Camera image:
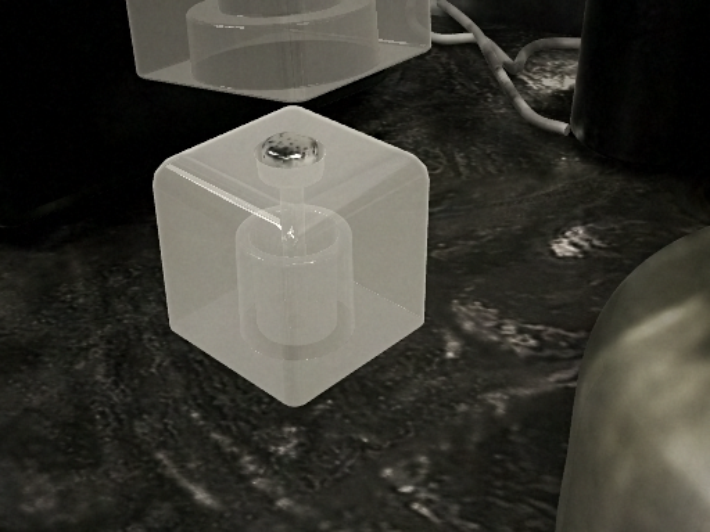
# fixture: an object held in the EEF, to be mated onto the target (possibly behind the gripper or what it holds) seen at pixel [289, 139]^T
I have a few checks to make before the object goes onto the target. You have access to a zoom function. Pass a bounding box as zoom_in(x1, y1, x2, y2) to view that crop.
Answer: zoom_in(0, 0, 440, 440)
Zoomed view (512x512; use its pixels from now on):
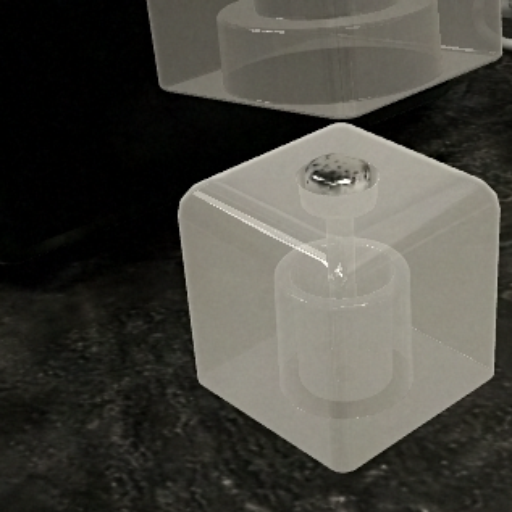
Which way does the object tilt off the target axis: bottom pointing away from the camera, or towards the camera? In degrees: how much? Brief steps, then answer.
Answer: Bottom at [333, 73]
10 mm back along its center line: [328, 19]
If it were straight, that would be at [331, 22]
The difference has a component of 3.1 px away from the camera
At about 2.0 px/mm, that's 3.1 / 2.0 = 1.6 mm
Its top leans asin(1.6 / 10) = 9° that way, so its bottom points towards the camera
Answer: towards, 9°
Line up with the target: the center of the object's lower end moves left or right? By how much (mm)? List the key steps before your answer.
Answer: Bottom at [333, 73], target at [337, 162]
Gap along the axis ≈ 18.2 mm
Pushed straight on, it lands at [337, 161]
Its miss has a component of 0.3 px left
Scale that way ≈ 5.19 px/mm
Offset = 0.3 / 5.19 = 0.1 mm
Answer: right, 0.1 mm
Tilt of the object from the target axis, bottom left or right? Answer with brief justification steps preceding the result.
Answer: Bottom at [333, 73]
10 mm back along its center line: [328, 19]
If it were straight, that would be at [331, 22]
The difference has a component of 2.7 px left
At about 5.52 px/mm, that's 2.7 / 5.52 = 0.5 mm
Its top leans asin(0.5 / 10) = 3° that way, so its bottom points right
Answer: right
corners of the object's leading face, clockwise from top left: [152, 90], [322, 35], [509, 57], [347, 123]
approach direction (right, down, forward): [0.00, 0.83, 0.55]
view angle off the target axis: 63°
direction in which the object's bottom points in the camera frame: [0.06, 0.91, 0.42]
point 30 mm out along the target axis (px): [331, 13]
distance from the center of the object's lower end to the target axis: 0.2 mm
